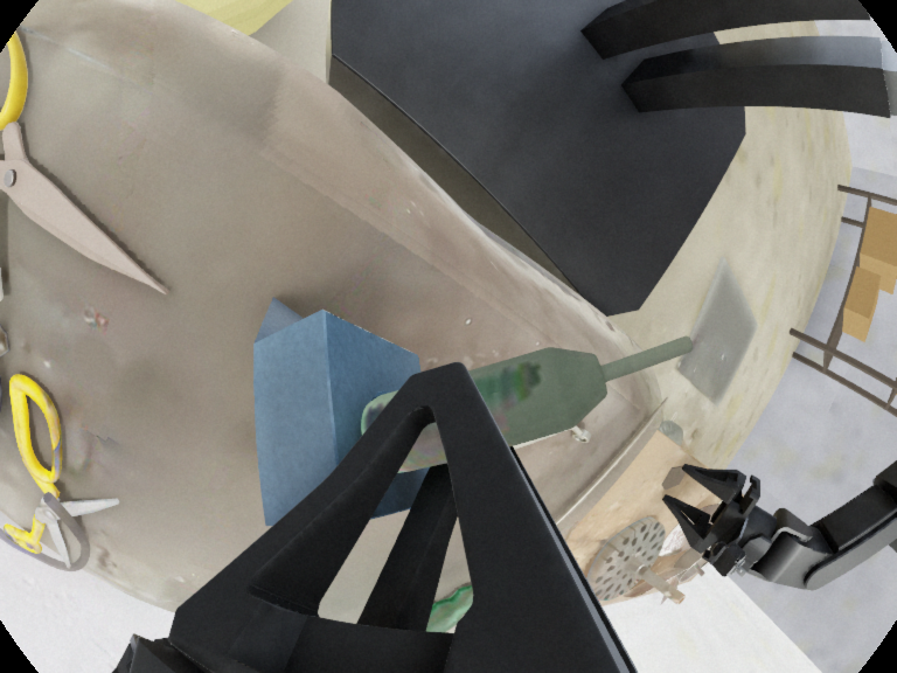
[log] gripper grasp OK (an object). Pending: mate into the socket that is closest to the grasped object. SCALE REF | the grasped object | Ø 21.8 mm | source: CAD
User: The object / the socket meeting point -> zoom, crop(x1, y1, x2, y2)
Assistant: crop(280, 230, 700, 650)
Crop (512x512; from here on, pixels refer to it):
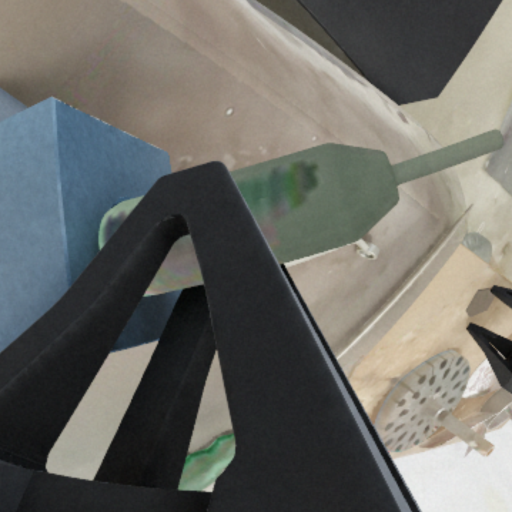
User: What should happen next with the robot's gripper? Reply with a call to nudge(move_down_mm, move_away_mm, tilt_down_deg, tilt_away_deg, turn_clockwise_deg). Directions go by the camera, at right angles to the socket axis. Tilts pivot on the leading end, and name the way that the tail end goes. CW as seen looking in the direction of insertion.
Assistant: nudge(-0.5, 9.3, 0, -2, 0)
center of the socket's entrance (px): [138, 245]
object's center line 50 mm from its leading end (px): [345, 191]
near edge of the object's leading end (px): [98, 257]
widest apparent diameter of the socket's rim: 103 px
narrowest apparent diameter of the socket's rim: 54 px
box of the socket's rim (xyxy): [106, 196, 164, 296]
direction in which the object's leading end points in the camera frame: [-0.90, 0.31, 0.30]
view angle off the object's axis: 58°
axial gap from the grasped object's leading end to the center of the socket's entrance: 2 mm
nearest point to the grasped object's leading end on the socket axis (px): [143, 244]
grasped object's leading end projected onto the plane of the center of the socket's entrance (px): [118, 252]
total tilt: 2°
